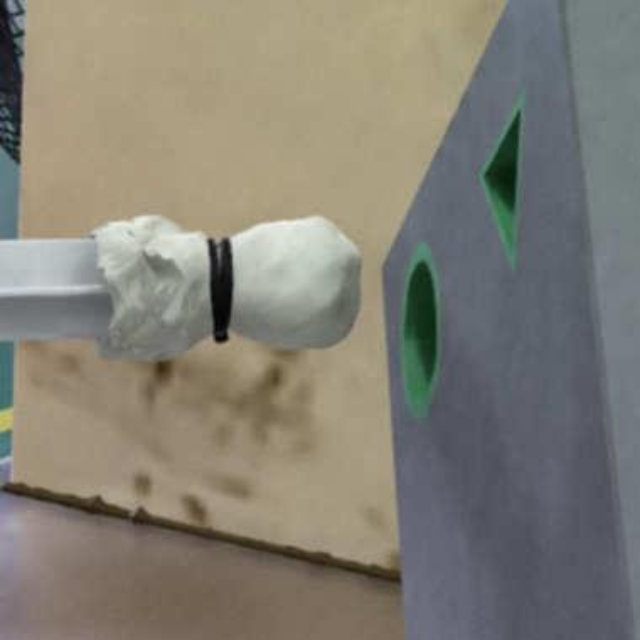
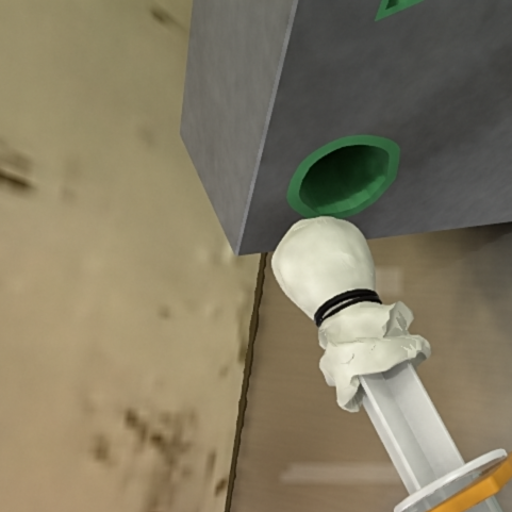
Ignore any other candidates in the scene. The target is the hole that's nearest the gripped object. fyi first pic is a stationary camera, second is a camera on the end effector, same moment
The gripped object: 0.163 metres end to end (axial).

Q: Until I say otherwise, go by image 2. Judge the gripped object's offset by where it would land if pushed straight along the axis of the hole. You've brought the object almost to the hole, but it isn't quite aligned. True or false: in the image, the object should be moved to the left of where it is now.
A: False
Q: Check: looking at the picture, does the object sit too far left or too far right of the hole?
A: Too far left
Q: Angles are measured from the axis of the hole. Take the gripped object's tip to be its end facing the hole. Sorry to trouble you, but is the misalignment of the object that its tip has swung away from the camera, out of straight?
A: No
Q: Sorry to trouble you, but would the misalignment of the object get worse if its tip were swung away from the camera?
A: No
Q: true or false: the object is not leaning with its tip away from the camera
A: true
